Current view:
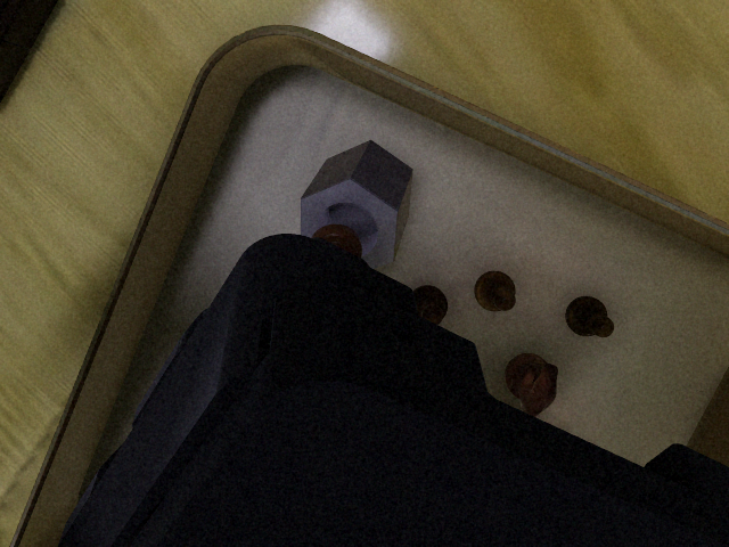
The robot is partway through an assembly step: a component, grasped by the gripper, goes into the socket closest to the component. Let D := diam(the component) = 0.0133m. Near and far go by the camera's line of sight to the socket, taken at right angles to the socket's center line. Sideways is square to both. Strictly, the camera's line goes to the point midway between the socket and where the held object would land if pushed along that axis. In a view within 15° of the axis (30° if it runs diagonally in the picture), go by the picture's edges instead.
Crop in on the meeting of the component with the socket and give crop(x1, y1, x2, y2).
crop(270, 170, 400, 300)
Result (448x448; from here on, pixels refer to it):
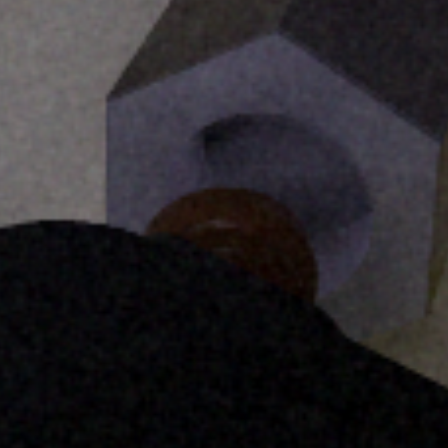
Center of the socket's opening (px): x=267, y=211
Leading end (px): x=225, y=260
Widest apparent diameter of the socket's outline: 213 px
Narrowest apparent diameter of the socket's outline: 187 px
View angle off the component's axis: 33°
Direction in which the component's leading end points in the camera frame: [-0.05, -0.58, 0.81]
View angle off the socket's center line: 28°
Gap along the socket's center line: 3.1 mm

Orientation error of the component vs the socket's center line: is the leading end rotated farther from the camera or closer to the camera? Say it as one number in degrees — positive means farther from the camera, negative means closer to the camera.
0

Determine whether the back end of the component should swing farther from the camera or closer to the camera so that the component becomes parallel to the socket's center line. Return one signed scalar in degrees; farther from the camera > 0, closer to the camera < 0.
0

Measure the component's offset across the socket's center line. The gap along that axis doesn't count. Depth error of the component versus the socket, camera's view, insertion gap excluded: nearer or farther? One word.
farther

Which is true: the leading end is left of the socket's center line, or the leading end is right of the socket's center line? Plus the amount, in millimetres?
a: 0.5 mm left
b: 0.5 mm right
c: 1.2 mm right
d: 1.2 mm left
d

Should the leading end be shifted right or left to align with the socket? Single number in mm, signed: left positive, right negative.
-1.2
